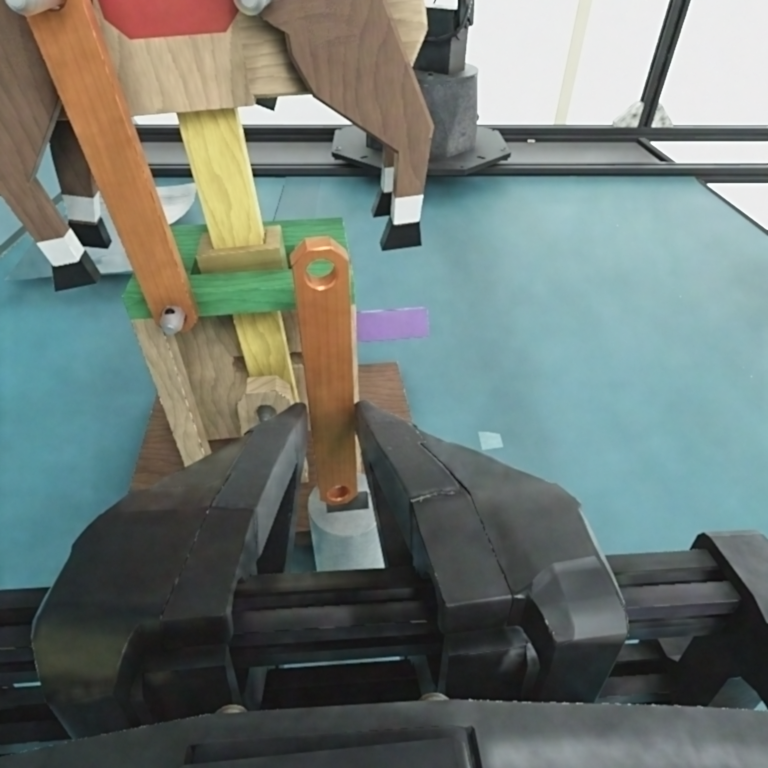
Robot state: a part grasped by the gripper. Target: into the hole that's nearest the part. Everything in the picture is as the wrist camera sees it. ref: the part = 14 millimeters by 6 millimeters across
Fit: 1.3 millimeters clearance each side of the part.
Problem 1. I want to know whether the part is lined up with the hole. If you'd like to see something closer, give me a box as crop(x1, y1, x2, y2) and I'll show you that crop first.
crop(260, 400, 410, 550)
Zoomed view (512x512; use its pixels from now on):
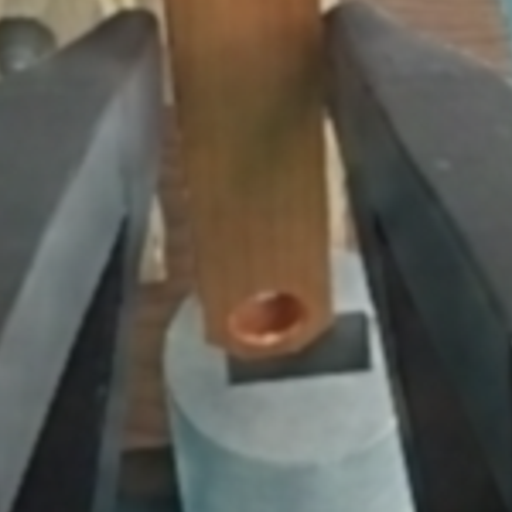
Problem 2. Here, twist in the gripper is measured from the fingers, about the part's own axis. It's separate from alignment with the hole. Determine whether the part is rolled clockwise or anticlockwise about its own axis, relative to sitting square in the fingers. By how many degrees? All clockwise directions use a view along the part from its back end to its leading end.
7° anticlockwise
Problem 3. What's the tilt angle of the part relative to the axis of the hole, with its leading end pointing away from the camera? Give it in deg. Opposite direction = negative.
1
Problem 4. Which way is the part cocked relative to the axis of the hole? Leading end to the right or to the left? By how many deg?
0°
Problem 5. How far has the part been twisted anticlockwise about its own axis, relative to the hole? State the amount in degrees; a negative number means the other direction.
4
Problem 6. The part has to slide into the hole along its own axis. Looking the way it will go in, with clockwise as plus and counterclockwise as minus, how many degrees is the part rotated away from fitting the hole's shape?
-4°
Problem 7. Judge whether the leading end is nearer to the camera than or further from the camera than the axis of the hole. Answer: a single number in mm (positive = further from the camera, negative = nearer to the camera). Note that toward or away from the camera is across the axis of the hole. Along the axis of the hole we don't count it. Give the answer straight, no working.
0
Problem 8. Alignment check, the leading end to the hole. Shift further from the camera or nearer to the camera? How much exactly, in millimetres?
0 mm
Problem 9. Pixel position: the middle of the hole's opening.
(296, 347)
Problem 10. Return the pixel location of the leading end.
(267, 334)
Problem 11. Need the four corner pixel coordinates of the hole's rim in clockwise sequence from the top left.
(220, 324), (366, 309), (374, 371), (223, 387)
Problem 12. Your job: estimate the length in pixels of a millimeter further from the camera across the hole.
7.4
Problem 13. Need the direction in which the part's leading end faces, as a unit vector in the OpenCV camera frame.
[-0.01, 0.74, 0.67]
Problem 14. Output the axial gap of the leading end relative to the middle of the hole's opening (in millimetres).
3
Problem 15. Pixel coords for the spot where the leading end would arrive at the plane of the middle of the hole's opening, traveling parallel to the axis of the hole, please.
(269, 352)
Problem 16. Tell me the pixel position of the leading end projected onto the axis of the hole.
(295, 329)
